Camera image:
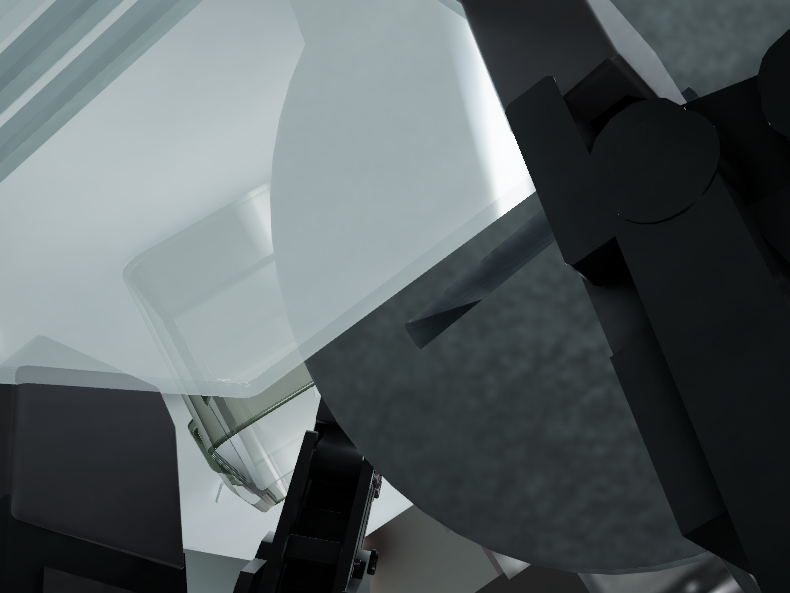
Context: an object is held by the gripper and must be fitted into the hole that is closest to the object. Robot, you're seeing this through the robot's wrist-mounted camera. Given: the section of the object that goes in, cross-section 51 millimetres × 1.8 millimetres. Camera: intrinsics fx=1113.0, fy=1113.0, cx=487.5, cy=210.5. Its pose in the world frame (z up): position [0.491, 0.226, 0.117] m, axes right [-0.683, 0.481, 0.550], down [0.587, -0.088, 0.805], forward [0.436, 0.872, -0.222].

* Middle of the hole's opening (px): [544, 228]
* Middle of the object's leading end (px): [423, 265]
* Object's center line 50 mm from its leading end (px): [20, 154]
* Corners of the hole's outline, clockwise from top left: [403, 325], [690, 85], [711, 113], [419, 350]
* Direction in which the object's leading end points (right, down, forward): [0.47, 0.18, 0.86]
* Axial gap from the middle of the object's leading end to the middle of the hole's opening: 34 mm
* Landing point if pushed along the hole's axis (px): [562, 231]
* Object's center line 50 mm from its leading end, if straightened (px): [9, 367]
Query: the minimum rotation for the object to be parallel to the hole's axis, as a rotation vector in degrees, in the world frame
[-13, 0, 9]
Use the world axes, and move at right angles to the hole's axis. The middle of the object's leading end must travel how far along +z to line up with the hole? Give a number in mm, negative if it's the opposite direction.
-2
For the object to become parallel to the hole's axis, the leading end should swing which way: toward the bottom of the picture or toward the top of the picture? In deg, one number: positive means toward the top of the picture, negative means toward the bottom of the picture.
+15
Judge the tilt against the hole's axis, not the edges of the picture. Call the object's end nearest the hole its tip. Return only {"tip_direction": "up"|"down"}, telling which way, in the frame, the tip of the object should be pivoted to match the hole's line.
{"tip_direction": "up"}
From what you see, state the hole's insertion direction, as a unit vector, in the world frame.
[0.00, 1.00, 0.00]
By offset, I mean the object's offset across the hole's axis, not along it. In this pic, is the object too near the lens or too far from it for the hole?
Too near
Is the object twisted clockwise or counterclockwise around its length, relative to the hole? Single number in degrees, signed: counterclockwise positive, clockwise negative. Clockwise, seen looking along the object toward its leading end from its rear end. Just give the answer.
-1
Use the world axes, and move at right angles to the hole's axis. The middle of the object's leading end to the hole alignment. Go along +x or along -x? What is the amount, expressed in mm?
+x, 2 mm
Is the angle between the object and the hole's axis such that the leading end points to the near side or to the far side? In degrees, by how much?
Far side, 4°
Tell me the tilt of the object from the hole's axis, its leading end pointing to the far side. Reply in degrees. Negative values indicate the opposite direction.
+4
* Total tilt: 16°
